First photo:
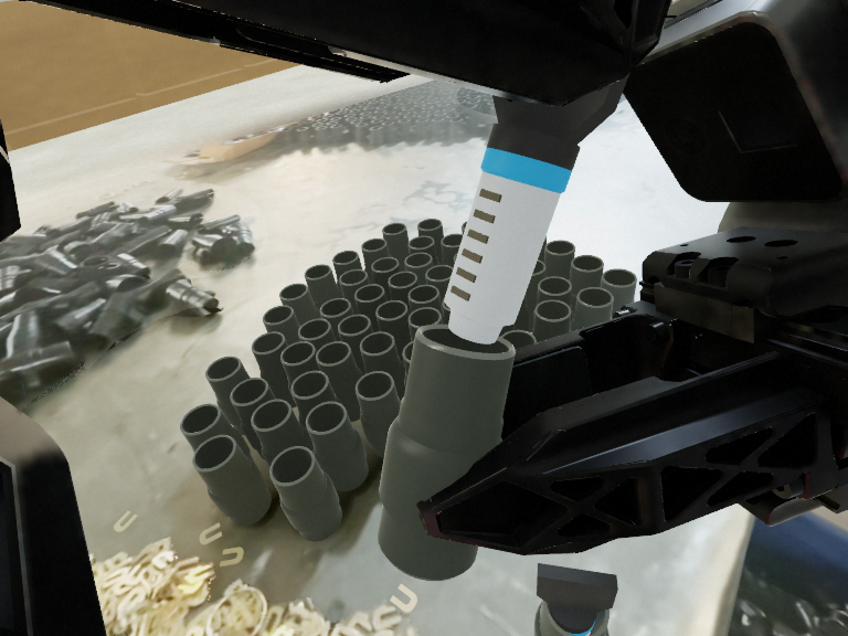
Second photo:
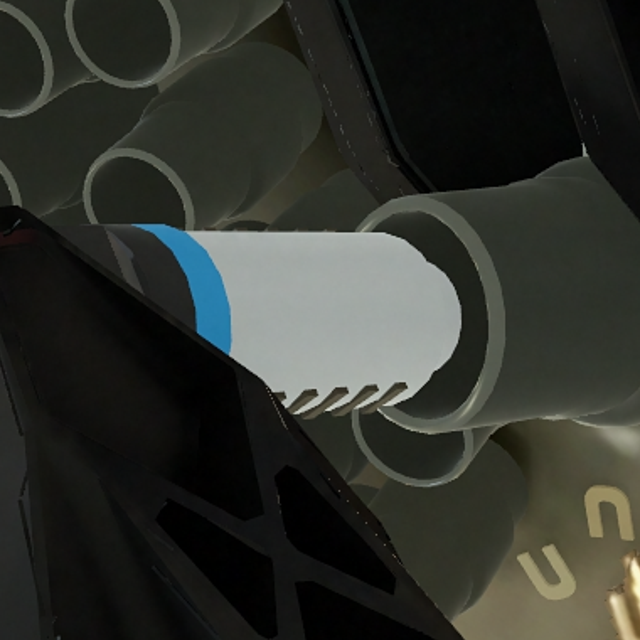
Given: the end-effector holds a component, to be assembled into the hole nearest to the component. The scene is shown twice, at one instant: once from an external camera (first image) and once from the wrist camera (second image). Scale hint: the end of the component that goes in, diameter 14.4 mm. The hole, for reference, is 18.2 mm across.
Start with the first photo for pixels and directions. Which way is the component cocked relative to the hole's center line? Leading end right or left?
left

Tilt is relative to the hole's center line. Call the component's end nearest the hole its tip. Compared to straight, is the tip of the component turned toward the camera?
No

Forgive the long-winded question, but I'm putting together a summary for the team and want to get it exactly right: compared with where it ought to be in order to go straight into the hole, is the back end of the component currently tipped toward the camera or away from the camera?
Toward

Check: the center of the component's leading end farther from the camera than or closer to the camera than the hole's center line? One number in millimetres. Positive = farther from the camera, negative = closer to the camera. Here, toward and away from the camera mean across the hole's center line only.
-2

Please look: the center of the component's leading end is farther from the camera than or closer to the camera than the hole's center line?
closer

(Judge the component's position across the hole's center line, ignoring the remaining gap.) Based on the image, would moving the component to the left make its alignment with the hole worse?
No

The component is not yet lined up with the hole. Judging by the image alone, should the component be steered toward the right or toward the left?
Toward the left
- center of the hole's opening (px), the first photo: (465, 338)
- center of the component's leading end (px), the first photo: (472, 332)
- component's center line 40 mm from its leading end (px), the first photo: (540, 123)
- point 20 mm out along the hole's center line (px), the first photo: (483, 241)
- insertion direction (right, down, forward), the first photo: [-0.16, 0.96, 0.22]
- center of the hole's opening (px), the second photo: (411, 315)
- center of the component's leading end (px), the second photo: (415, 317)
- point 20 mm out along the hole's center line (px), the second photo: (229, 339)
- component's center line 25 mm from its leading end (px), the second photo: (209, 325)
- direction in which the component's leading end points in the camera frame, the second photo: [0.72, 0.03, 0.69]
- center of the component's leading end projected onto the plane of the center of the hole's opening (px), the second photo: (431, 315)
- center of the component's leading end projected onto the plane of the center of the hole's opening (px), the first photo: (470, 341)
